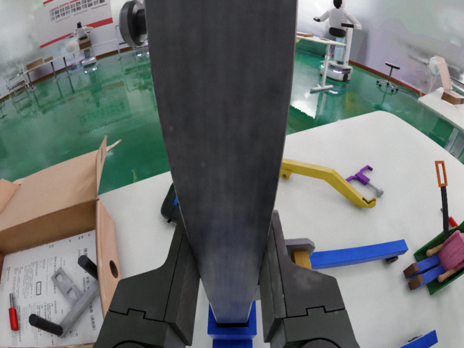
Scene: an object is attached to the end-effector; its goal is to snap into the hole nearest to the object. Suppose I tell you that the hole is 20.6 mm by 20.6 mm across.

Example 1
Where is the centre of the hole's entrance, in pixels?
[232, 312]

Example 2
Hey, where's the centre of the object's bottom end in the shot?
[231, 309]

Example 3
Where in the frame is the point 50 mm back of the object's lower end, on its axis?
[230, 283]

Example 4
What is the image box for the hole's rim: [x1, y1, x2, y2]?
[215, 298, 248, 327]

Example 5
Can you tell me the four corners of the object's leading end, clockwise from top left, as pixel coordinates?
[217, 296], [246, 296], [247, 323], [216, 323]

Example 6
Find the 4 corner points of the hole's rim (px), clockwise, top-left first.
[217, 298], [247, 298], [248, 327], [215, 327]

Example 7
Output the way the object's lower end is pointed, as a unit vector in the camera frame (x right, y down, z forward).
[0.01, 0.77, 0.64]

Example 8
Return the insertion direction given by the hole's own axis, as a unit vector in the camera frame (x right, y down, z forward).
[0.01, 0.75, 0.67]

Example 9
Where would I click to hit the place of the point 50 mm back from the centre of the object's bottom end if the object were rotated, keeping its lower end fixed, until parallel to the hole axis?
[230, 287]

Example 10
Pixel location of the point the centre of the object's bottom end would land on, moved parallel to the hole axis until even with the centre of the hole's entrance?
[231, 310]

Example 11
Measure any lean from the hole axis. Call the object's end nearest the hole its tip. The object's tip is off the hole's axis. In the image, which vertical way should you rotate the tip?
Up

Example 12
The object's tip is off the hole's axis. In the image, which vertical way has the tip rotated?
Down

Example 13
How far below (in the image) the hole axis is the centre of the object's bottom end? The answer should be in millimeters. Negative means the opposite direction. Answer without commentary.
-2.0

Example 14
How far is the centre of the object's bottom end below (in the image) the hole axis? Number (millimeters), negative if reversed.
-2.0

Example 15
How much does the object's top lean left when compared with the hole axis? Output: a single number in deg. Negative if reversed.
0
